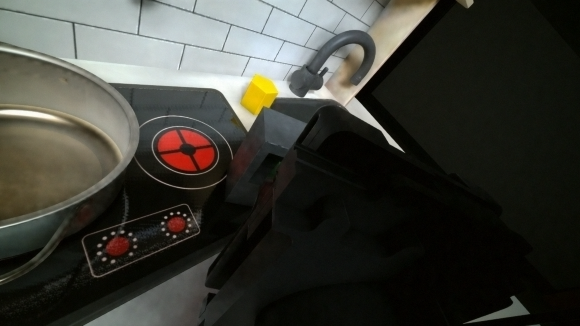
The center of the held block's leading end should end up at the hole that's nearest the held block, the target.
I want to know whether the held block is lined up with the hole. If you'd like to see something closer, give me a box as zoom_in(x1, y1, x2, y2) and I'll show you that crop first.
zoom_in(210, 100, 350, 240)
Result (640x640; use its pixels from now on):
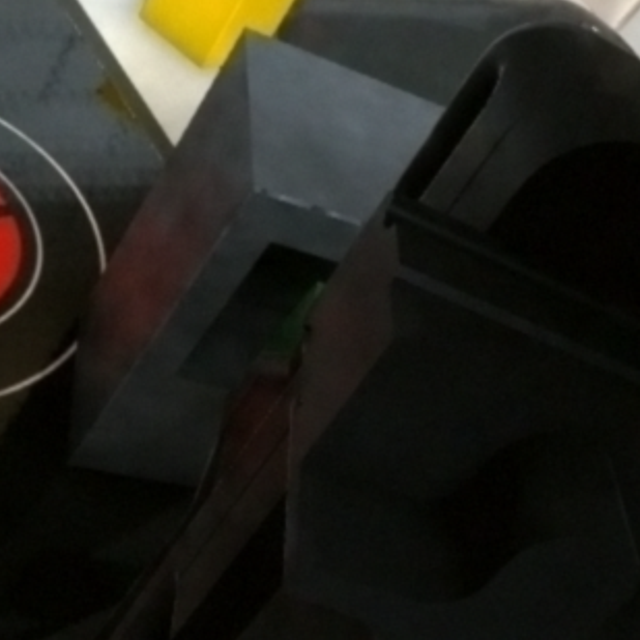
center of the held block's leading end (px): (336, 369)
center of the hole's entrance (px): (289, 332)
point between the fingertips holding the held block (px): (325, 402)
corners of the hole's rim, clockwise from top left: (270, 241), (415, 285), (305, 407), (172, 376)
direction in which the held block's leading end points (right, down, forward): [0.09, -0.76, 0.65]
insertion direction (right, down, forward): [-0.11, -0.77, 0.63]
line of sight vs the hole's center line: 53 degrees
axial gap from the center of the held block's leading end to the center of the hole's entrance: 7 mm
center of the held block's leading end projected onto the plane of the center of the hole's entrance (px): (333, 338)

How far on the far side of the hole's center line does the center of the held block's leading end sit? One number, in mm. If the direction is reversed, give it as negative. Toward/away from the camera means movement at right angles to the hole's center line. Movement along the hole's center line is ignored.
3

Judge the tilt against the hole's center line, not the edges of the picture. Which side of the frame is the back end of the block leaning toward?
Left

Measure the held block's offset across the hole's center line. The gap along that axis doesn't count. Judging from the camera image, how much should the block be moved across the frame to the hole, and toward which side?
8 mm toward the left

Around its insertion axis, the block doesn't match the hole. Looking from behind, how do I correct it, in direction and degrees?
Clockwise by 3°

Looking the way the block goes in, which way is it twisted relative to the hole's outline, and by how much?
Counterclockwise, 3°

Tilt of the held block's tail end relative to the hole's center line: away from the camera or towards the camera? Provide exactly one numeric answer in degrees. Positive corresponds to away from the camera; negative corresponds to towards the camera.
-1
